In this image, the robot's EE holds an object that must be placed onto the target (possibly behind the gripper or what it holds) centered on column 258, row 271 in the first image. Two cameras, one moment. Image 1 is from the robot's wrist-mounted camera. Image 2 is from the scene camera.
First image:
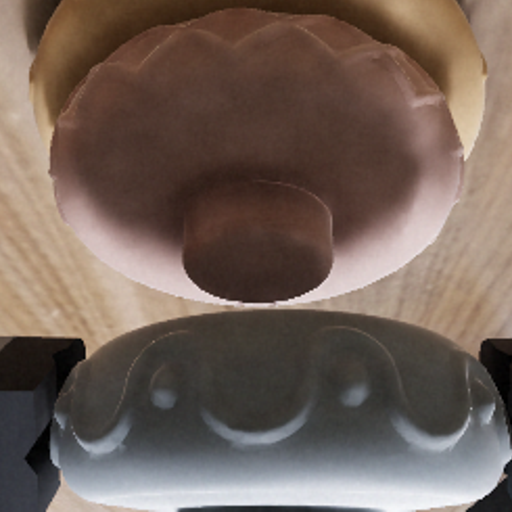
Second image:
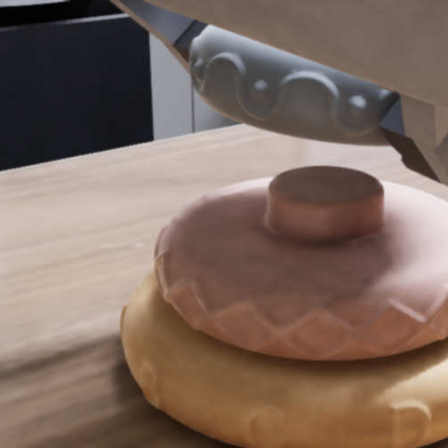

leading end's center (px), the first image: (279, 363)
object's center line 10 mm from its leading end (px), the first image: (280, 439)
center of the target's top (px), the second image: (326, 182)
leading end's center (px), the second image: (326, 115)
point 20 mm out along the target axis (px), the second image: (329, 94)
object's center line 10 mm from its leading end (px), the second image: (332, 70)
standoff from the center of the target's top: 14.4 mm
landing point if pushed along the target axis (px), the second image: (324, 177)
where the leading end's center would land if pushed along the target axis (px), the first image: (276, 276)
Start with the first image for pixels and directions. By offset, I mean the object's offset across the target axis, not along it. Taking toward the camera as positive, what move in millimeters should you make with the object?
1.9 mm
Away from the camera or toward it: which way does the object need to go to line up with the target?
toward
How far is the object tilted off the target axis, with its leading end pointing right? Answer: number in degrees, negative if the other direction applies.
1
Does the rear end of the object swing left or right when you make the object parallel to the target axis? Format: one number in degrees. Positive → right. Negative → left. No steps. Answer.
1
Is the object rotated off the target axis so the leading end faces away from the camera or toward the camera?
toward
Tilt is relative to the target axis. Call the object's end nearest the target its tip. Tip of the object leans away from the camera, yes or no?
No
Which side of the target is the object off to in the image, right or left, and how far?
Right, 3.2 mm
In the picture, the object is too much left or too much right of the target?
Too much right
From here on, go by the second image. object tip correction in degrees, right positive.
6
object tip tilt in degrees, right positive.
-6
